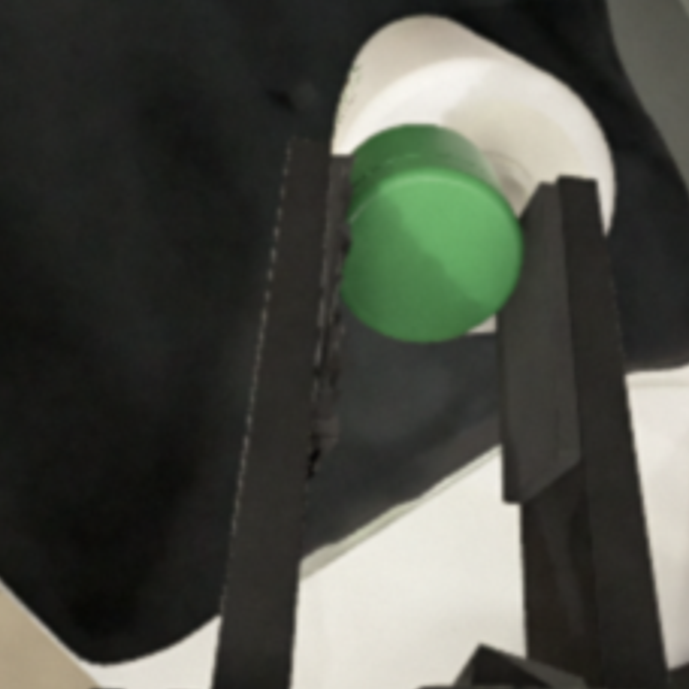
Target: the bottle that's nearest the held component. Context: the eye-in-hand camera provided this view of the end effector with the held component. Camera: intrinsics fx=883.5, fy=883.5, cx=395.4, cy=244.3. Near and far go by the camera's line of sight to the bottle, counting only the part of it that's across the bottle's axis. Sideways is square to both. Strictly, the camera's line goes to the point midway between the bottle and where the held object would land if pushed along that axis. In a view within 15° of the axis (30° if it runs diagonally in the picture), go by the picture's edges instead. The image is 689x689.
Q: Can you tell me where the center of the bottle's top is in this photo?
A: (485, 222)
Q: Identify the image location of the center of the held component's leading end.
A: (414, 203)
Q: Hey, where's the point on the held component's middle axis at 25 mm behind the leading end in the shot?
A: (428, 261)
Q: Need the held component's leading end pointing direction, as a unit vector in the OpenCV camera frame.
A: [-0.07, -0.42, 0.90]
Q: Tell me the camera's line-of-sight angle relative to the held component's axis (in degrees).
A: 23°
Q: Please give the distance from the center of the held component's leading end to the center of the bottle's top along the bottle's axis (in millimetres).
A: 16.8 mm
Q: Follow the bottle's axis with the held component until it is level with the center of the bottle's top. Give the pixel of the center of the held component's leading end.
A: (408, 183)
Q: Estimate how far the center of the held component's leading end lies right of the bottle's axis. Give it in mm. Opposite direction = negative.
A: -11.4
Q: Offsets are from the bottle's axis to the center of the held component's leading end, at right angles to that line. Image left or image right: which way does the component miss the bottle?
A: Image left
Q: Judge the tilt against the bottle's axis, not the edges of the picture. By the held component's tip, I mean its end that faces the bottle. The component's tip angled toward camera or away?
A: toward
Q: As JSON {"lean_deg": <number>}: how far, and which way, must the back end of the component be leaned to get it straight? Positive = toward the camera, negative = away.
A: {"lean_deg": 8}
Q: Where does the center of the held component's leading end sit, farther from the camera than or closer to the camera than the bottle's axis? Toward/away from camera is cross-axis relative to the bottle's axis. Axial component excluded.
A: closer
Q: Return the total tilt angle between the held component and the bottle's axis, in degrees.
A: 8°
